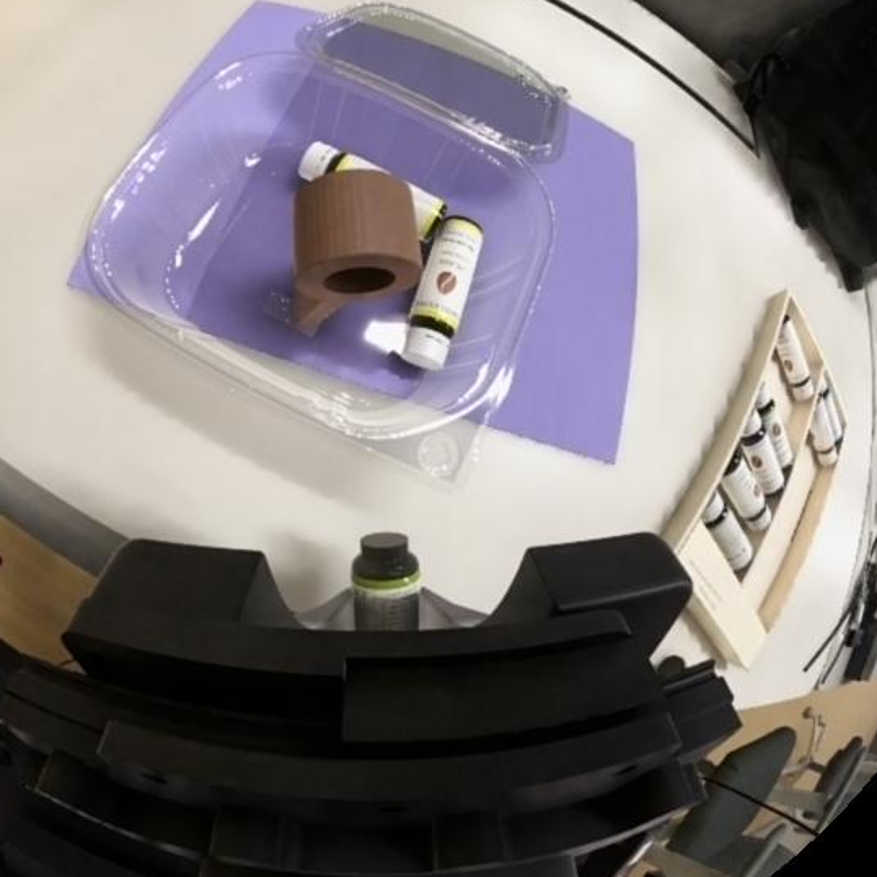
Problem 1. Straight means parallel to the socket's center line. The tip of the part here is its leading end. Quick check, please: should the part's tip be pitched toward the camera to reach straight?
No

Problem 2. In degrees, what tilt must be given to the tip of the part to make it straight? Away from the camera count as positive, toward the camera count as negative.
+6.2°

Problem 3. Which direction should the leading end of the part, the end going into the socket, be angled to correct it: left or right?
left

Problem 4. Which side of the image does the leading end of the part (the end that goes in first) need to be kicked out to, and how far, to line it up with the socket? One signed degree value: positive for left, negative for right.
3.3°
